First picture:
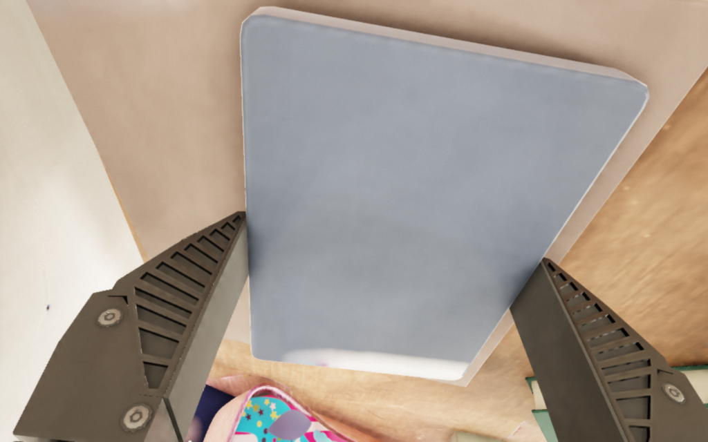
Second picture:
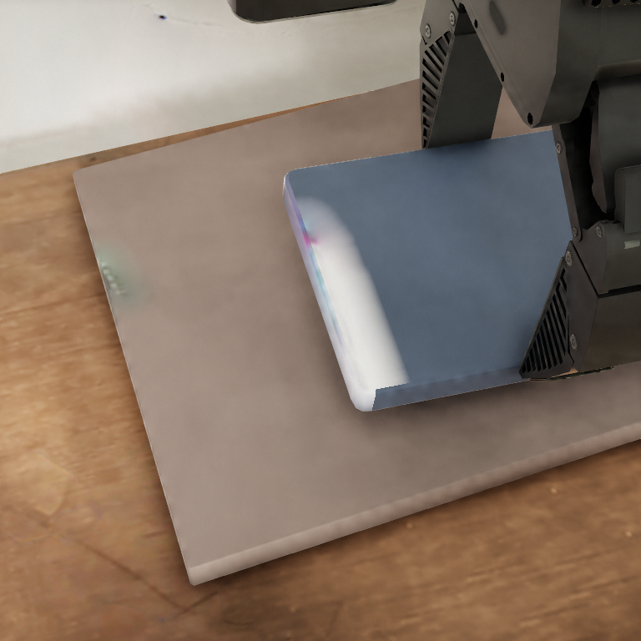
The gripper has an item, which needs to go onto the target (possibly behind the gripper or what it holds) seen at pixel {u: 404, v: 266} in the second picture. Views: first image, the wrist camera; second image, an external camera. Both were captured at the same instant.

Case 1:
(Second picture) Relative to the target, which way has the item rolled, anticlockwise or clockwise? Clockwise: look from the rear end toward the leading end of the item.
Clockwise

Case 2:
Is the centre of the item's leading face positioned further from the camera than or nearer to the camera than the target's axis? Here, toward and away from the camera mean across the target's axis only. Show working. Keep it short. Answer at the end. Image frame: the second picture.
The second picture: leading end at [502, 265], target at [404, 266]
The first picture: leading end at [389, 242], target at [330, 252]
Let g be the gap along the axis, d the offset away from the second picture's camera, and s the offset to the right in the second picture
s ≈ 38.1 mm
In the second picture it looks 1.1 mm out along the axis: 0.66 g + 0.75 d - 0.04 s = 1.1
In the first picture it looks -9.4 mm out along the axis: 0.77 g - 0.2 d - 0.61 s = -9.4
Solving: g = 15.4 mm, d = -10.0 mm
Answer: Nearer

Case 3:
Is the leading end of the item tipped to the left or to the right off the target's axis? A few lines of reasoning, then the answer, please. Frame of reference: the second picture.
Leading end at [502, 265]
10 mm back along its center line: [508, 249]
If it were straight, that would be at [504, 247]
The difference has a component of 3.6 px to the right
At about 2.67 px/mm, that's 3.6 / 2.67 = 1.3 mm
Its rear end leans asin(1.3 / 10) = 7° that way, so its leading end points to the left
Answer: Left

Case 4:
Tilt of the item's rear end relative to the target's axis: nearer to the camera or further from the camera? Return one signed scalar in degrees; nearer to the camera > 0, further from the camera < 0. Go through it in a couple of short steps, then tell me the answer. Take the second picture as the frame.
Leading end at [502, 265]
10 mm back along its center line: [508, 249]
If it were straight, that would be at [504, 247]
The difference has a component of 1.2 px nearer to the camera
At about 1.97 px/mm, that's 1.2 / 1.97 = 0.6 mm
Its rear end leans asin(0.6 / 10) = 3° that way, so its leading end points further from the camera
Answer: 3
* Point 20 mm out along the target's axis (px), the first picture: [321, 286]
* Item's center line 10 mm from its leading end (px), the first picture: [390, 261]
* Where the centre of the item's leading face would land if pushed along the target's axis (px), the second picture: [500, 290]
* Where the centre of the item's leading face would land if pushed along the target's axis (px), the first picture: [391, 216]
